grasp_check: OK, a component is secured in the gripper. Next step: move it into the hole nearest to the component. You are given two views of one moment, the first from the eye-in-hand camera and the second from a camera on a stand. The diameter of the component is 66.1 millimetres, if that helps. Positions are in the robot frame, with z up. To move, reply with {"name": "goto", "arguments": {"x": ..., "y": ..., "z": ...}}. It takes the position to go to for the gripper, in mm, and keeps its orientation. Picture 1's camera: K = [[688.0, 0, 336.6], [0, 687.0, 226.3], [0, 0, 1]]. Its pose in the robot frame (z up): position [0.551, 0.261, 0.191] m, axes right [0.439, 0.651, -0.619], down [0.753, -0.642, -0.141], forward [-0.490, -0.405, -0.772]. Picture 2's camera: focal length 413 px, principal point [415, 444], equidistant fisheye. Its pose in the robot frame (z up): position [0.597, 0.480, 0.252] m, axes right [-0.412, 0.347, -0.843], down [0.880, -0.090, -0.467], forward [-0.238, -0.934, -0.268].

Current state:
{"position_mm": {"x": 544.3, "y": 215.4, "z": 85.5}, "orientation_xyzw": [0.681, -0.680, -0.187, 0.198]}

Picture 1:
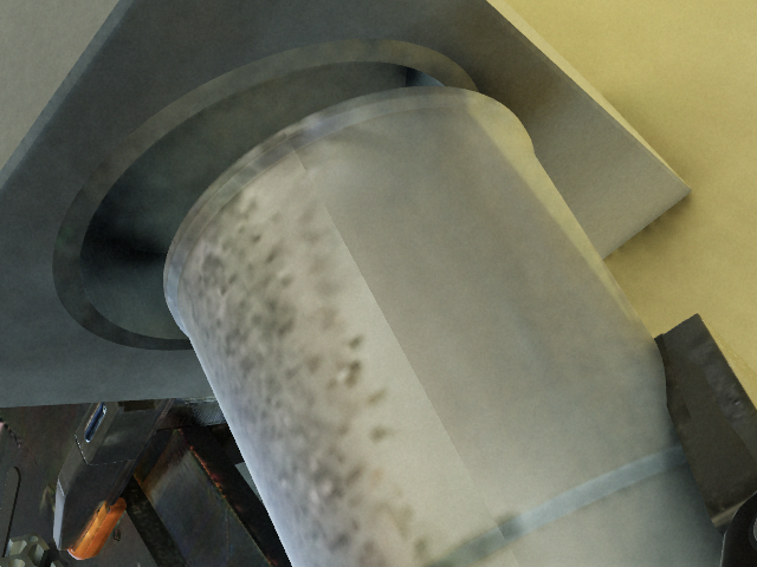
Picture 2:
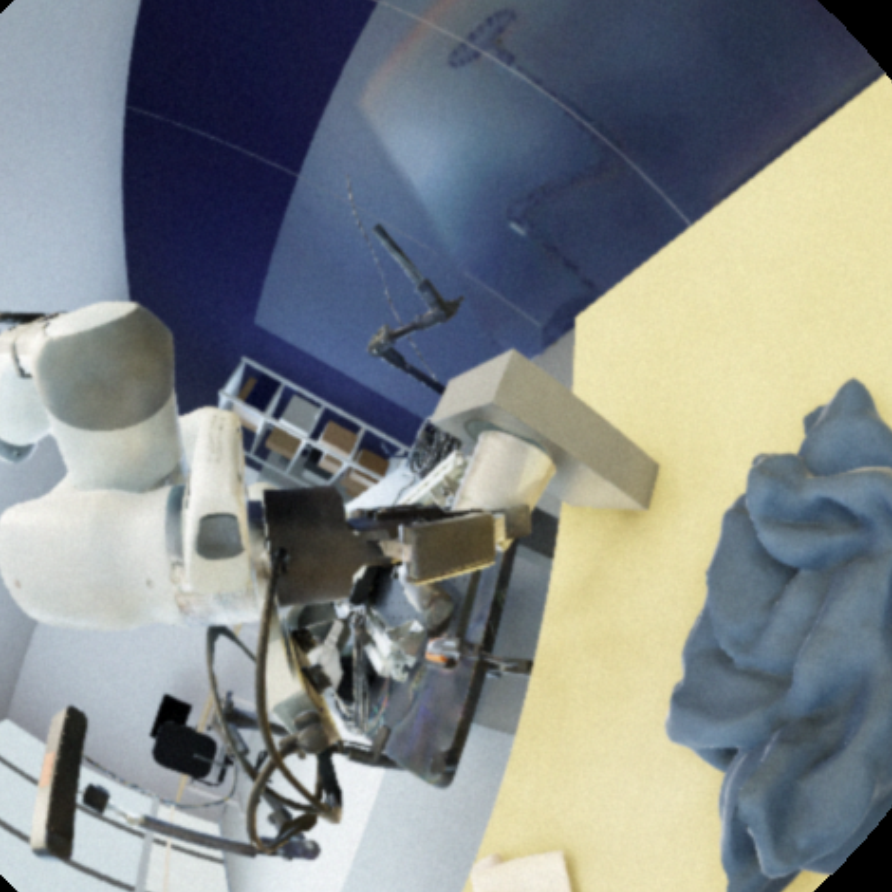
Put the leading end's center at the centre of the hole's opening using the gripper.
{"name": "goto", "arguments": {"x": 538.6, "y": 210.8, "z": 94.4}}
